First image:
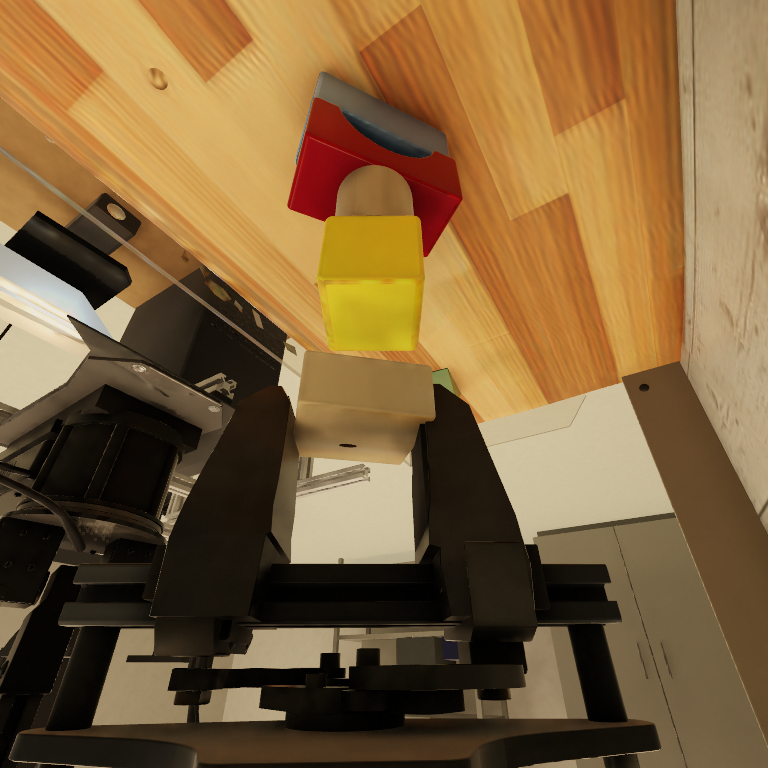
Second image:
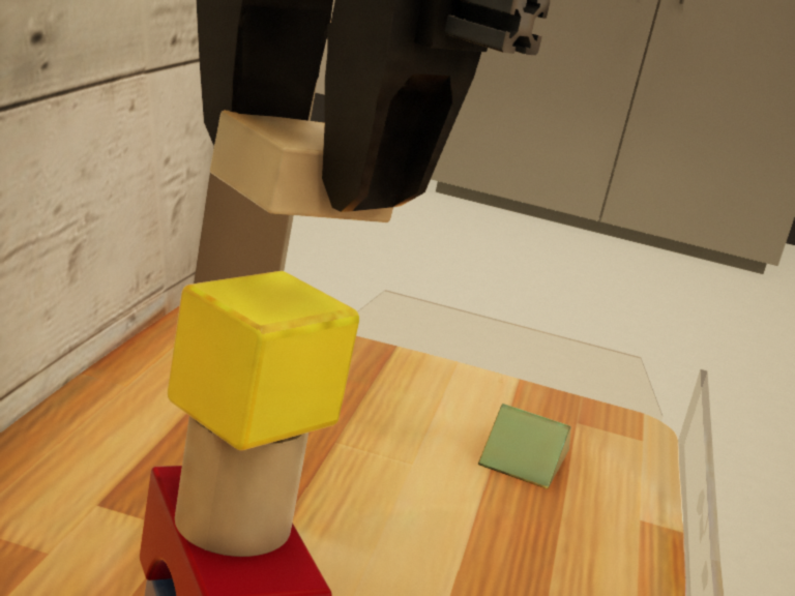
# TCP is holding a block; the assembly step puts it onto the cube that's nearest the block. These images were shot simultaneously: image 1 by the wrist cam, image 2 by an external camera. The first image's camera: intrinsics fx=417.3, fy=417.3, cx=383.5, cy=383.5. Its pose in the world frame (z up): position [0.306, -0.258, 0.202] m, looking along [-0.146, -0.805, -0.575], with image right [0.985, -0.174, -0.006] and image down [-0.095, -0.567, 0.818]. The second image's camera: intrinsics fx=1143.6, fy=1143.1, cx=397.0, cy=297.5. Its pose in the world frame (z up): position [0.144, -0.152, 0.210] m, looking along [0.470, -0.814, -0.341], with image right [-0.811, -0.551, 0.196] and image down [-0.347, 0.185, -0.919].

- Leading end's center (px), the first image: (359, 388)
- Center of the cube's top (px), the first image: (371, 321)
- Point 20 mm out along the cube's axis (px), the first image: (370, 377)
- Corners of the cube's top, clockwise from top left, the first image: (317, 281), (424, 282), (416, 353), (328, 352)
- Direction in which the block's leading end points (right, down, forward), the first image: [-0.01, -0.86, 0.52]
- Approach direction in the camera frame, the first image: [0.01, -0.82, 0.58]
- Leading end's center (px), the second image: (298, 197)
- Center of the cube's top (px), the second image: (273, 295)
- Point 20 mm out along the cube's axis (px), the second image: (288, 211)
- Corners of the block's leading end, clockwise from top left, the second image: (207, 172), (323, 183), (391, 224), (269, 214)
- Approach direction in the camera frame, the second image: [-0.20, 0.92, 0.34]
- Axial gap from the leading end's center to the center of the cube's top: 24 mm
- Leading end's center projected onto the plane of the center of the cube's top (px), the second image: (280, 300)
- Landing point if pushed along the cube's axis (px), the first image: (362, 320)
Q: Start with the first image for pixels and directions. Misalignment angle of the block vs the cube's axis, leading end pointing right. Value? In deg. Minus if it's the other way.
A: -1
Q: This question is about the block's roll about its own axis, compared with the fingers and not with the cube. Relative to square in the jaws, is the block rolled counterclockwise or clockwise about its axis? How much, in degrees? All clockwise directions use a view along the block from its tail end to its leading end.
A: 11° clockwise
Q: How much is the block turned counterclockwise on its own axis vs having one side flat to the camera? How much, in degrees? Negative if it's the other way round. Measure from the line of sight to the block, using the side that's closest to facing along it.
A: -9
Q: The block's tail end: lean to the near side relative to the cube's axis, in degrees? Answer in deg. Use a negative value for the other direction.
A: -4
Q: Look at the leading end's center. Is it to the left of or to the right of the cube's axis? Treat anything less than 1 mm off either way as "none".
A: Left
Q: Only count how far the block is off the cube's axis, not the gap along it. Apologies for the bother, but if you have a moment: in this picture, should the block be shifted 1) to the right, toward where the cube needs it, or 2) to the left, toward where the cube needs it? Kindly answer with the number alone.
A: 1
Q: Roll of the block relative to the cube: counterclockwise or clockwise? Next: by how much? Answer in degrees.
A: 13° clockwise
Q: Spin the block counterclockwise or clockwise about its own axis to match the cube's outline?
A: Counterclockwise
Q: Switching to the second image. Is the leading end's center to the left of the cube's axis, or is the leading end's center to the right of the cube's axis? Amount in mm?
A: 2 mm right
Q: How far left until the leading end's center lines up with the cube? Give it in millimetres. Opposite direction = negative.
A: 2
